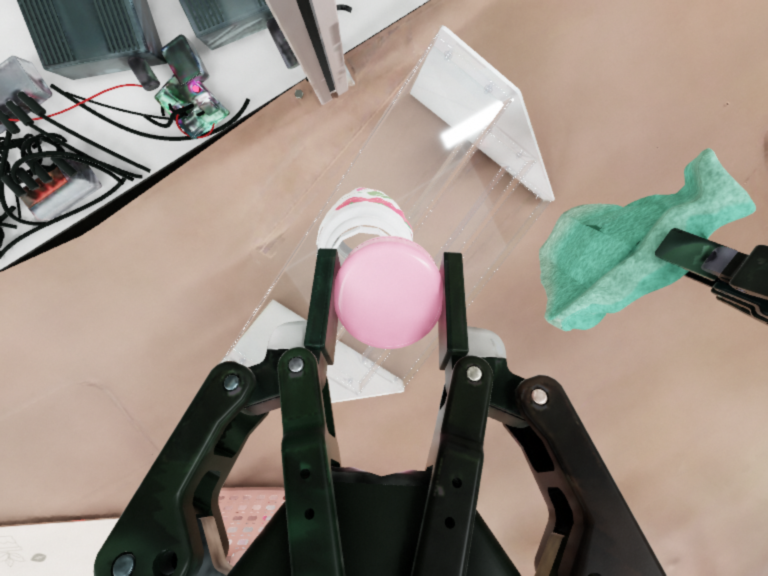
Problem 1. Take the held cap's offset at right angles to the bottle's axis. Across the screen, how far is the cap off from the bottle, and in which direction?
9.2 mm to the right
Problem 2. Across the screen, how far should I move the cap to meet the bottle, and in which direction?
9.2 mm to the left
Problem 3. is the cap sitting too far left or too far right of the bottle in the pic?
too far right
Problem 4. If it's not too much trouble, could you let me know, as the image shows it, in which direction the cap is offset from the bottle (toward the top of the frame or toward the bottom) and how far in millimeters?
Toward the bottom of the frame, 2.5 mm
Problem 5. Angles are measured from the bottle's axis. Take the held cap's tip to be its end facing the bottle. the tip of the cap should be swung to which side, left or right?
left
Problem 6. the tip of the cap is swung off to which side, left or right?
right
